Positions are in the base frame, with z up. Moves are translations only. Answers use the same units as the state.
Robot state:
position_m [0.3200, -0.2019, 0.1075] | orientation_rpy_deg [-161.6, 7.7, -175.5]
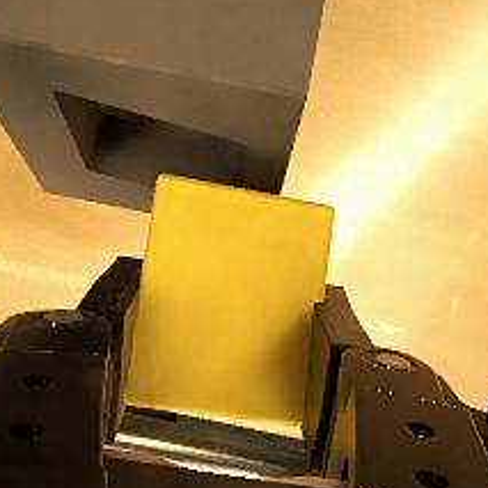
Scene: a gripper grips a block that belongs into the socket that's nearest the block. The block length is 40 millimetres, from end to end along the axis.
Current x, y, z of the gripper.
[0.3200, -0.2019, 0.1075]
